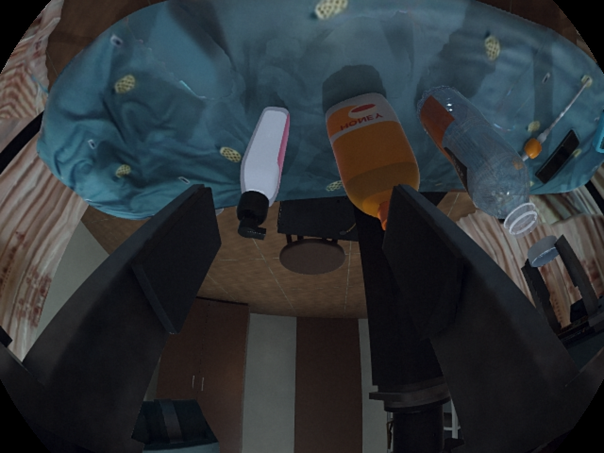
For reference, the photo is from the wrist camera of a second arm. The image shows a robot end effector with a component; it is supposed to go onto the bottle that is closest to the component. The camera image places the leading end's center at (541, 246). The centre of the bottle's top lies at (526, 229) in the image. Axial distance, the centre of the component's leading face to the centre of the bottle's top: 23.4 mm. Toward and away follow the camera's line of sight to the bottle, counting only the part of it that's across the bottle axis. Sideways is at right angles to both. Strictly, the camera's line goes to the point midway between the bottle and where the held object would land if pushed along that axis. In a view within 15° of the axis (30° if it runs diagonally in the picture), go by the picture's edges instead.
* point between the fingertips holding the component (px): (543, 252)
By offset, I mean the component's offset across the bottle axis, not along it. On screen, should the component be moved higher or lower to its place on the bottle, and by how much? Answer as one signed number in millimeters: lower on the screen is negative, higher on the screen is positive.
-6.6 mm
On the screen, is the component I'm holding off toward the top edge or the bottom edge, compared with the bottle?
top
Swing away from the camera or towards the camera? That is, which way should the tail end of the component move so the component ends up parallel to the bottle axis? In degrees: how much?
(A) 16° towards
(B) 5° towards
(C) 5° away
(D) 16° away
C
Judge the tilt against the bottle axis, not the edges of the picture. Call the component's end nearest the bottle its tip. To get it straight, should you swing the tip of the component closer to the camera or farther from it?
closer
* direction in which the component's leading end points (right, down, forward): [0.10, -0.79, 0.60]
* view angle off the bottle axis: 70°
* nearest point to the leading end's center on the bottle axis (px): (536, 250)
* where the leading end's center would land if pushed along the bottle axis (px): (531, 224)
